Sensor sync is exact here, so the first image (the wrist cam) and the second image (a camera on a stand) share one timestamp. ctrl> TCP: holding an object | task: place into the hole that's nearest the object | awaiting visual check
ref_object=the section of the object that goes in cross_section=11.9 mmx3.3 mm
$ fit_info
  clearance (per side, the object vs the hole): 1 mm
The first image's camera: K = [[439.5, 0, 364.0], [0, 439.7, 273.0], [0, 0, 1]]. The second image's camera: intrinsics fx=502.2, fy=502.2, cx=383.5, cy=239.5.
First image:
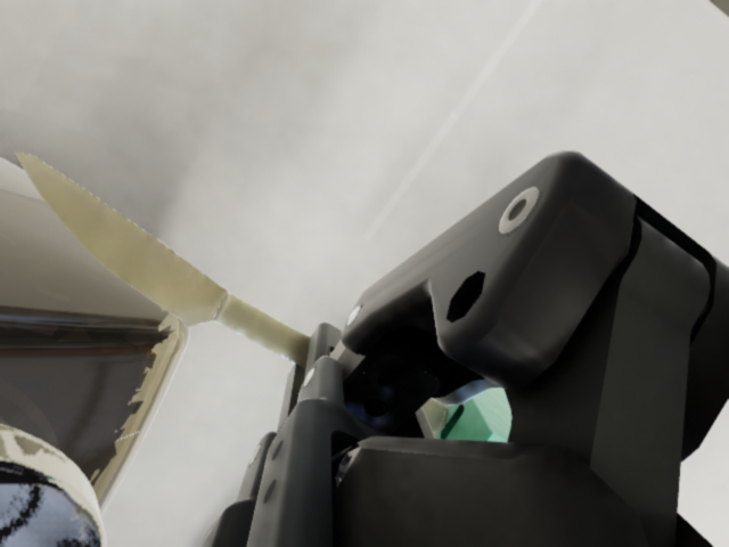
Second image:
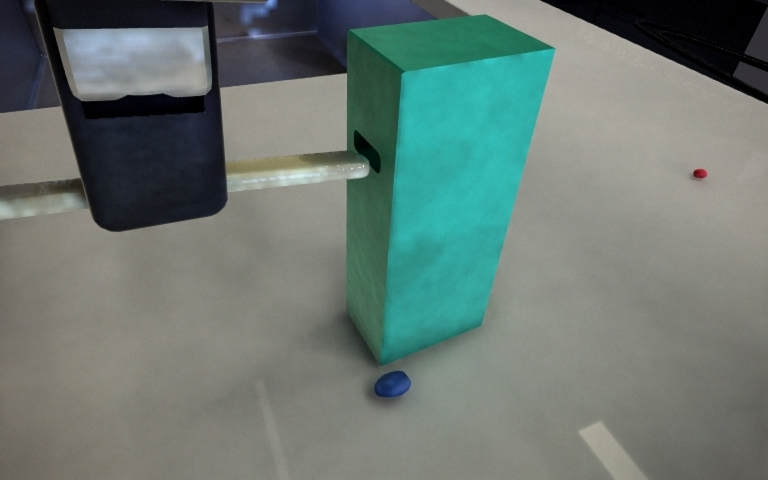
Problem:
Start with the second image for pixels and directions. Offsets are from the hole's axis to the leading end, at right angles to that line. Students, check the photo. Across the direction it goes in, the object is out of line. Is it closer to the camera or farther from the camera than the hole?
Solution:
Closer

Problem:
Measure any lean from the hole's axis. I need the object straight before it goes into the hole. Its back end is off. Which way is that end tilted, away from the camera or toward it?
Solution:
Toward the camera.

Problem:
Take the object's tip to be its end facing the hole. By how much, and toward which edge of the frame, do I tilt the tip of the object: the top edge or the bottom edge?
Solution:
6° toward the top edge

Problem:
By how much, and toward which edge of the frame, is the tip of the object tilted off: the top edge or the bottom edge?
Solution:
6° toward the bottom edge

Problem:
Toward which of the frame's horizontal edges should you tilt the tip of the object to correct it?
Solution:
Toward the top edge

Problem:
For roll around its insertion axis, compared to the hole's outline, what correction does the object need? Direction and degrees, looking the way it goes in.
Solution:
Clockwise 12°

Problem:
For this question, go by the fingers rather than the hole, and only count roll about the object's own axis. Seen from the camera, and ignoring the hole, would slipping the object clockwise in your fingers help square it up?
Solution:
Yes

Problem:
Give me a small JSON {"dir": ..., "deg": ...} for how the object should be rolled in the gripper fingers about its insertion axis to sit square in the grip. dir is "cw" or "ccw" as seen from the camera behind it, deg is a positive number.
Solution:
{"dir": "cw", "deg": 13}

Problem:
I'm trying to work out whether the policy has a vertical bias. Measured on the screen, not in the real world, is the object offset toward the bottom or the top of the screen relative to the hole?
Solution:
Bottom
